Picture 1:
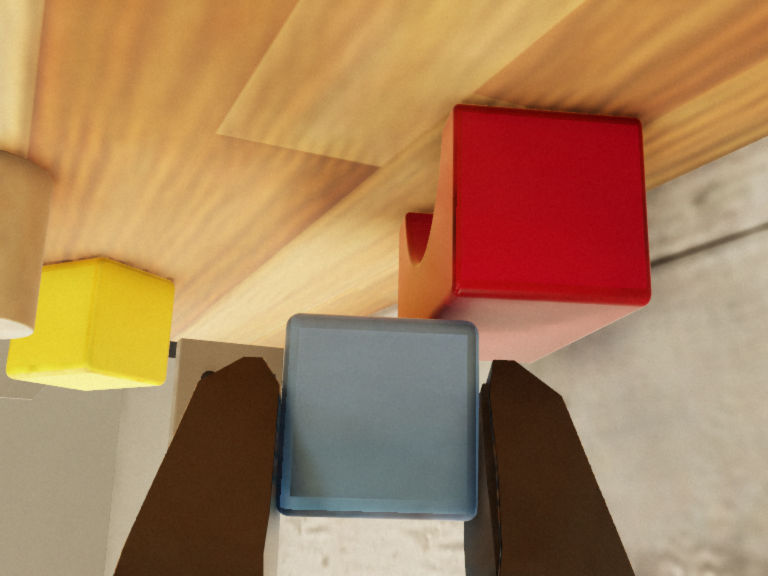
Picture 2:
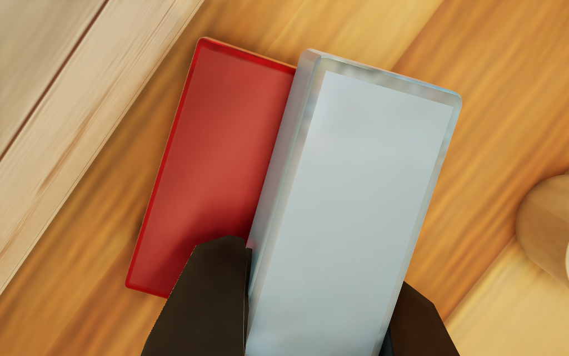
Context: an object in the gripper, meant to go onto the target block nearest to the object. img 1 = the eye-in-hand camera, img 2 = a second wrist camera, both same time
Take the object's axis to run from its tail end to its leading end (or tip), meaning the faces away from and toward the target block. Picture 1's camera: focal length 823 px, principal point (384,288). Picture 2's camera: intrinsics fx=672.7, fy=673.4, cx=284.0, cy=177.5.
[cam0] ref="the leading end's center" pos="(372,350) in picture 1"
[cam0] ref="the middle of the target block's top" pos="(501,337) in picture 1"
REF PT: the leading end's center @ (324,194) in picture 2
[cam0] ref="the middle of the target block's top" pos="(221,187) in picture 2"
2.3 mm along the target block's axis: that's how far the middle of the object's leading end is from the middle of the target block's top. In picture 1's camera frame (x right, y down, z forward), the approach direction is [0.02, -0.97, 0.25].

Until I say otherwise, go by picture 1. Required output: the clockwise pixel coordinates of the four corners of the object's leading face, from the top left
(286,309), (480,318), (428,378), (298,372)
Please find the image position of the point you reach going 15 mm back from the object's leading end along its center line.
(369,435)
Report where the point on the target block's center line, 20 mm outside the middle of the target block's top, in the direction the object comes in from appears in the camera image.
(503,453)
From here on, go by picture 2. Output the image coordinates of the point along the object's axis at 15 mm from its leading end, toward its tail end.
(334,212)
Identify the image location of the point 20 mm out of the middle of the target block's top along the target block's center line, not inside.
(220,210)
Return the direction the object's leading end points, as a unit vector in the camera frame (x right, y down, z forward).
[-0.09, -0.22, 0.97]
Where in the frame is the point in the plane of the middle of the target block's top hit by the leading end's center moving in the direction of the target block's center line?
(322,191)
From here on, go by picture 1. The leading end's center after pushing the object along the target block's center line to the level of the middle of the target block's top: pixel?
(372,338)
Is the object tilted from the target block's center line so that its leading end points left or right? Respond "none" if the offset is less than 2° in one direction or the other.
none
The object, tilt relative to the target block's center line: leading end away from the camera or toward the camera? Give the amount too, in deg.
0°
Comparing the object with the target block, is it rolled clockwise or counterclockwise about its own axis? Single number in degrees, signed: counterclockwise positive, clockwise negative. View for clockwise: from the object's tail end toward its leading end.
3
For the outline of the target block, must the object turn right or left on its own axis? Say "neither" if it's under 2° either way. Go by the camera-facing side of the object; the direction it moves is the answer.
Right
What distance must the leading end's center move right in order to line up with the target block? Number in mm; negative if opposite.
23
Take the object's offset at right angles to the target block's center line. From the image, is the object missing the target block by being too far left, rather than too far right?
Yes
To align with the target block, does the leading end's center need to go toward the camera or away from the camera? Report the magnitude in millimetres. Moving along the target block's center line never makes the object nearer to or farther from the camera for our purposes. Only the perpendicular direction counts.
Toward, 2 mm
